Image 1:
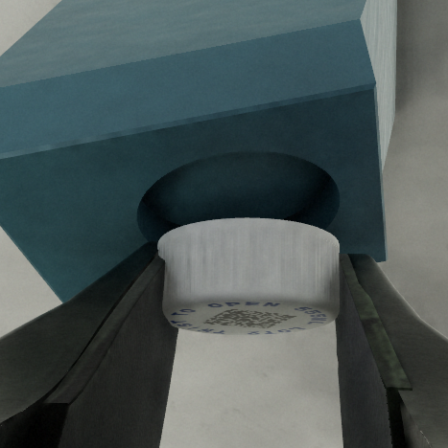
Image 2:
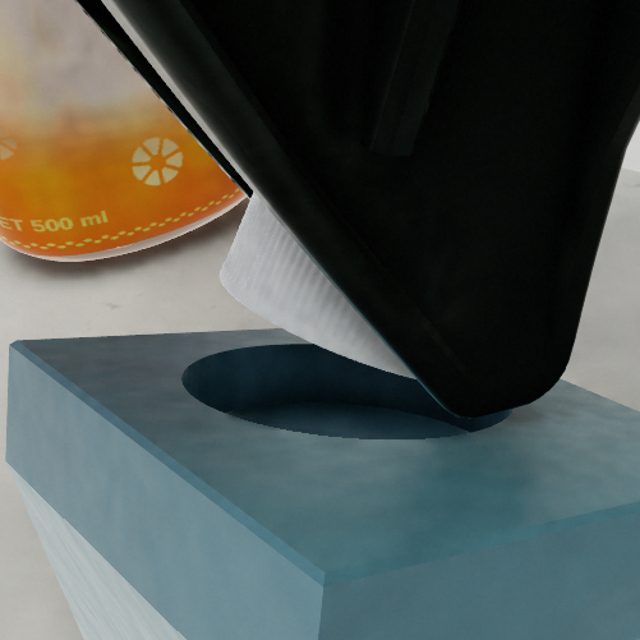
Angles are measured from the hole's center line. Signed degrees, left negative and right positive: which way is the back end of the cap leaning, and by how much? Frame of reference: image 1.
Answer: -7°

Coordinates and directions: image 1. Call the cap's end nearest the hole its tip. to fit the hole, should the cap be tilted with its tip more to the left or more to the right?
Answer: left

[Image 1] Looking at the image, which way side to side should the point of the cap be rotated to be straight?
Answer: Left

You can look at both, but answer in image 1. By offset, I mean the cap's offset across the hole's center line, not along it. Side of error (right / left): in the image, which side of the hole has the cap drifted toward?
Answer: Right

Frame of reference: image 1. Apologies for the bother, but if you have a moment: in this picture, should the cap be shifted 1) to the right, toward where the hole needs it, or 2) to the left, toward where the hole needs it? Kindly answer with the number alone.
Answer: 2

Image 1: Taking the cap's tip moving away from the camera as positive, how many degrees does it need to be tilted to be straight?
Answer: 14°

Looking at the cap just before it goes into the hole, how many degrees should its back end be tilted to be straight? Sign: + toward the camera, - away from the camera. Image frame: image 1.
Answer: +14°
